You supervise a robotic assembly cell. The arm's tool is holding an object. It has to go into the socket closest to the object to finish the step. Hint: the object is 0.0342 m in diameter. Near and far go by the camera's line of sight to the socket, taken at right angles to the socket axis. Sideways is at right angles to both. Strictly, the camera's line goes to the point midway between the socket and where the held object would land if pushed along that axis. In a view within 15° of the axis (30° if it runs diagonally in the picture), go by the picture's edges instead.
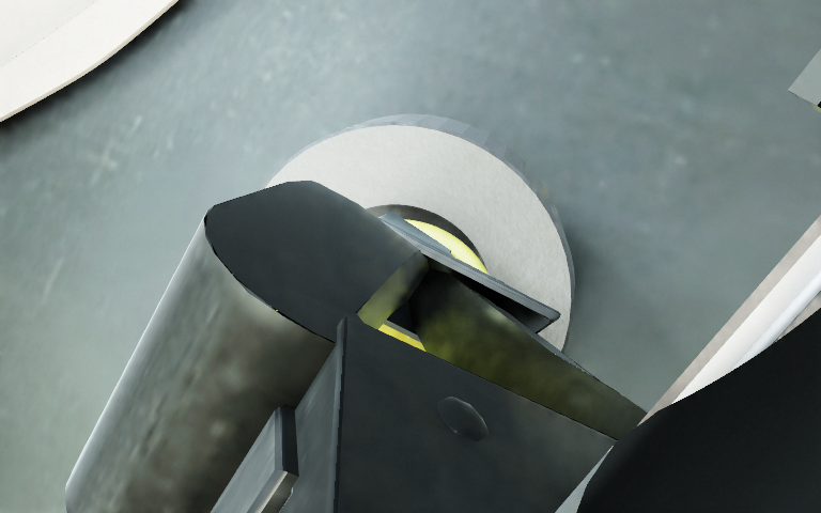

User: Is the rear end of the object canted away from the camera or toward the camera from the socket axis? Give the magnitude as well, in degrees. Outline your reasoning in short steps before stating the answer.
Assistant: If it were straight, the object would be seen about 19° from end-on
It's seen about 24° from end-on
Its rear end leans 24 - 19 = 5° away from the camera, so its leading end points toward the camera
Answer: Away, 5°

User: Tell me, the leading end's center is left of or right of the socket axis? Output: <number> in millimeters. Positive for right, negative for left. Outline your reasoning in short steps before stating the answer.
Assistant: Leading end at (404, 310), socket at (397, 297)
Gap along the axis ≈ 9.2 mm
Pushed straight in, it lands at (411, 296)
Its miss has a component of 12.5 px right
Scale that way ≈ 5.21 px/mm
Offset = 12.5 / 5.21 = 2.4 mm
Answer: +2.4

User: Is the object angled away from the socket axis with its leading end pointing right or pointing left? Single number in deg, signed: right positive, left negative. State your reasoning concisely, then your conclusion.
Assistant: Leading end at (404, 310)
10 mm back along its center line: (392, 330)
If it were straight, that would be at (396, 328)
The difference has a component of 2.7 px left
At about 5.94 px/mm, that's 2.7 / 5.94 = 0.5 mm
Its rear end leans asin(0.5 / 10) = 3° that way, so its leading end points right
Answer: +3

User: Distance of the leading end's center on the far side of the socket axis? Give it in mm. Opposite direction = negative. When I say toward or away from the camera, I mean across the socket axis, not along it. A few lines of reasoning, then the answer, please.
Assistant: Leading end at (404, 310), socket at (397, 297)
Gap along the axis ≈ 9.2 mm
Pushed straight in, it lands at (411, 296)
Its miss has a component of 8.2 px toward the camera
Scale that way ≈ 4.94 px/mm
Offset = 8.2 / 4.94 = 1.7 mm
Answer: -1.7
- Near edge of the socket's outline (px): (439, 215)
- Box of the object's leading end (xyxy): [314, 218, 499, 397]
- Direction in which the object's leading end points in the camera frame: [0.21, -0.28, 0.94]
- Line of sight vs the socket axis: 19°
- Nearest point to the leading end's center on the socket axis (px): (389, 312)
